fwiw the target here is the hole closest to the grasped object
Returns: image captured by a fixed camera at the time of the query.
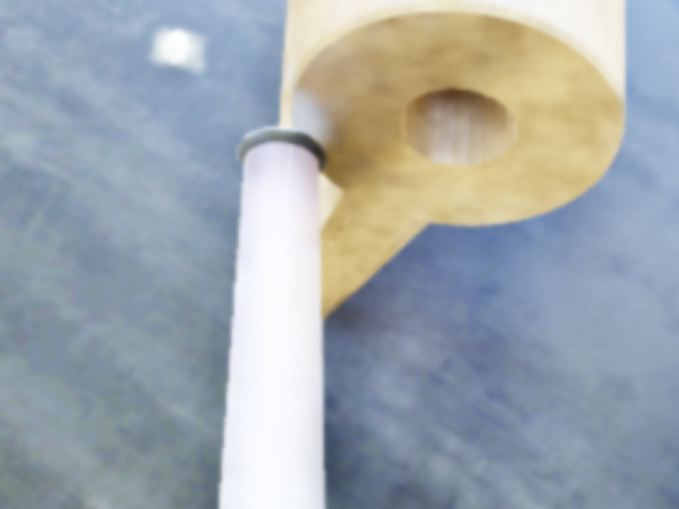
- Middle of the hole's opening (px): [457, 128]
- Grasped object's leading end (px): [282, 151]
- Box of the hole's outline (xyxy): [398, 89, 516, 165]
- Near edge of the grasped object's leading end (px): [281, 124]
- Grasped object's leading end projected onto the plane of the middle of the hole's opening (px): [283, 135]
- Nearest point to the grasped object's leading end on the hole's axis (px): [457, 143]
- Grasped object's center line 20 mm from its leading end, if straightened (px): [264, 411]
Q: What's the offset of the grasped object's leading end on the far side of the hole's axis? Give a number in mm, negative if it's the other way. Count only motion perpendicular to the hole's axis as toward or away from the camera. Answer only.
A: 2.6
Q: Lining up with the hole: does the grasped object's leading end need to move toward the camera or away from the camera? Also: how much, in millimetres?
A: Toward, 2.6 mm
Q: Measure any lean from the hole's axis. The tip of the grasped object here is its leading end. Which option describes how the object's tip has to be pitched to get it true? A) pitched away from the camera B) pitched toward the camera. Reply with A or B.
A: A
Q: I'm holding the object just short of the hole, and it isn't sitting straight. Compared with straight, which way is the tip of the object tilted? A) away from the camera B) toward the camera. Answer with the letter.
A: B
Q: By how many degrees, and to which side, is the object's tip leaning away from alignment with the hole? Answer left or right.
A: 2 degrees, left
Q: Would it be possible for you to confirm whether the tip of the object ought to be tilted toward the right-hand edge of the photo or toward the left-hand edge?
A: It ought to be tilted toward the right-hand edge.
